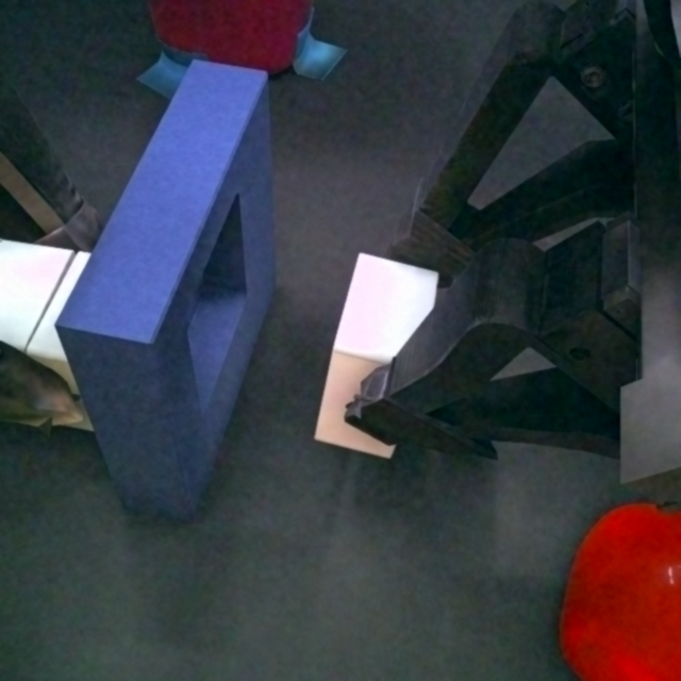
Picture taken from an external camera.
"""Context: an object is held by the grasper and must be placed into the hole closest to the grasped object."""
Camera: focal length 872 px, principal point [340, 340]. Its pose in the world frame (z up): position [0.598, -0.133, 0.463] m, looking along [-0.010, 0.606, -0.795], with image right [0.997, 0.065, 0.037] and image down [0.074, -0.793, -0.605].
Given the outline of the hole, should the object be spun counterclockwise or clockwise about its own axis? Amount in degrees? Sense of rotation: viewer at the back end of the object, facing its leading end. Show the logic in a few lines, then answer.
Across its leading end, its midline runs from [322, 397] to [349, 299]
Matched to the hole, that would run from [321, 404] to [350, 292]
So it's rolled about 8° clockwise
Answer: 8° counterclockwise

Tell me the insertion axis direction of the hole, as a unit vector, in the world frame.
[-0.99, 0.15, 0.00]

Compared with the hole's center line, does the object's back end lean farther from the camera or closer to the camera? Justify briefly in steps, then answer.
If it were straight, the object would be seen about 84° from end-on
It's seen about 88° from end-on
Its back end leans 88 - 84 = 4° farther from the camera, so its leading end points closer to the camera
Answer: farther

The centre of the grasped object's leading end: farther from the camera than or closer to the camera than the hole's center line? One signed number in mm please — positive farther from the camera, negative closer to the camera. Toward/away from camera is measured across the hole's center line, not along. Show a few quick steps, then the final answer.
Leading end at [336, 345], hole at [220, 306]
Gap along the axis ≈ 30.5 mm
Pushed straight in, it lands at [223, 323]
Its miss has a component of 6.8 px farther from the camera
Scale that way ≈ 0.91 px/mm
Offset = 6.8 / 0.91 = 7.5 mm
Answer: 7.5

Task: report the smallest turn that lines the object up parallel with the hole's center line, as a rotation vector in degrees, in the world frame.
[-1, -5, 0]

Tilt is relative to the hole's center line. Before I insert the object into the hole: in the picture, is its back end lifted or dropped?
Dropped

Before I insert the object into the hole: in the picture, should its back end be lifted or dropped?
Lifted

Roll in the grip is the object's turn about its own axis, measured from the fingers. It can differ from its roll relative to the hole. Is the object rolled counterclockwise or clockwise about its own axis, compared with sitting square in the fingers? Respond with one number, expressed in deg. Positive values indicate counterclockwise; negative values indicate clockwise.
-9

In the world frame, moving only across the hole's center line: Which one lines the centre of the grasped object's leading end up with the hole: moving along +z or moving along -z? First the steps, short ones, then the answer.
Move down in the image ≈ -4.3 mm, along [-0.12, -0.79, -0.60]
Move farther from the camera ≈ -7.4 mm, along [0.09, 0.60, -0.80]
z: -4.3 × -0.6 + -7.4 × -0.8 = 8.5 mm
Answer: +z

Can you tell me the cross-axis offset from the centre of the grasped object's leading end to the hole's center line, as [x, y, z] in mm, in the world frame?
[-0.1, -1.0, 8.5]

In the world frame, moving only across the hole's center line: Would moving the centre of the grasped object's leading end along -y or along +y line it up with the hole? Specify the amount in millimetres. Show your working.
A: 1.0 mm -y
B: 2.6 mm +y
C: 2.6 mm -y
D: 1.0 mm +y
Move down in the image ≈ -4.3 mm, along [-0.12, -0.79, -0.60]
Move farther from the camera ≈ -7.4 mm, along [0.09, 0.60, -0.80]
y: -4.3 × -0.79 + -7.4 × 0.6 = -1.0 mm
Answer: A

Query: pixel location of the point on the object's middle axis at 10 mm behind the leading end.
[373, 354]

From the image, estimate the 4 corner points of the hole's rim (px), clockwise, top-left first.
[238, 186], [247, 297], [202, 420], [184, 317]

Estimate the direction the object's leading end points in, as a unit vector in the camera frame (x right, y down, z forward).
[-0.97, -0.24, 0.02]

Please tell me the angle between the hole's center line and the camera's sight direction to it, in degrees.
76

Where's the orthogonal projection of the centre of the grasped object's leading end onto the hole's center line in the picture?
[336, 328]
